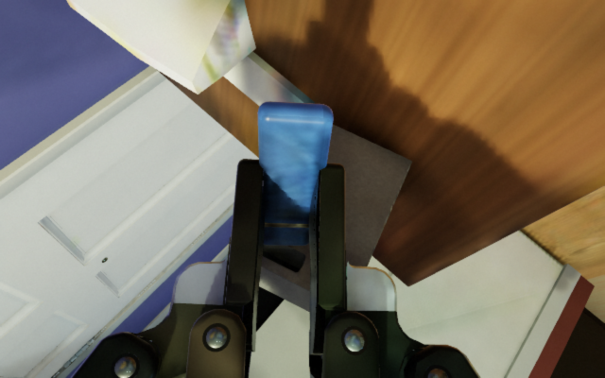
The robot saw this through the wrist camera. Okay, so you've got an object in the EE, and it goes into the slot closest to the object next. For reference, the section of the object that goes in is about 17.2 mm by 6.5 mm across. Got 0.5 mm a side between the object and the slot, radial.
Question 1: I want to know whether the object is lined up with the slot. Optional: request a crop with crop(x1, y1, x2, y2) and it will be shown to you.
crop(160, 100, 390, 330)
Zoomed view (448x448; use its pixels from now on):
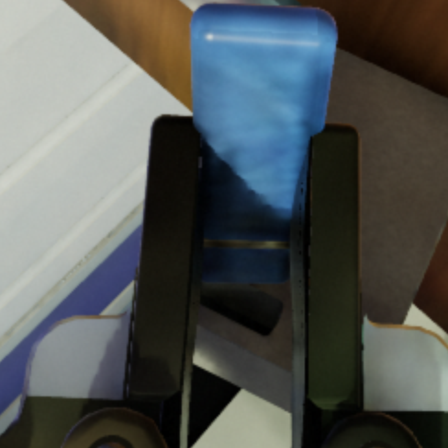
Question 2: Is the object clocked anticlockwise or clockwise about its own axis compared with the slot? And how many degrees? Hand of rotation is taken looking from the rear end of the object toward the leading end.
27 degrees anticlockwise
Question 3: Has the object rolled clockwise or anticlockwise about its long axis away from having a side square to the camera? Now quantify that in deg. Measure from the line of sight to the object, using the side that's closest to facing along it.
7 degrees anticlockwise
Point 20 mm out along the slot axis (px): [241, 257]
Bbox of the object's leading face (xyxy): [191, 258, 290, 288]
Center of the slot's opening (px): [233, 298]
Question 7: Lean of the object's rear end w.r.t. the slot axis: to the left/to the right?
Left
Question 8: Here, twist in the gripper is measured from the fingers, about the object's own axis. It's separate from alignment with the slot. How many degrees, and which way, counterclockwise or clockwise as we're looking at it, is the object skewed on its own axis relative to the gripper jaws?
4 degrees counterclockwise
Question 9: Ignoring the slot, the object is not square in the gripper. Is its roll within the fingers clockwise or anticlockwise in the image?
Anticlockwise
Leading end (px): [241, 273]
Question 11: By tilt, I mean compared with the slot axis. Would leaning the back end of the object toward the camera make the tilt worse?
No
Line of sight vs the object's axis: 31 degrees
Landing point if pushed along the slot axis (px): [236, 300]
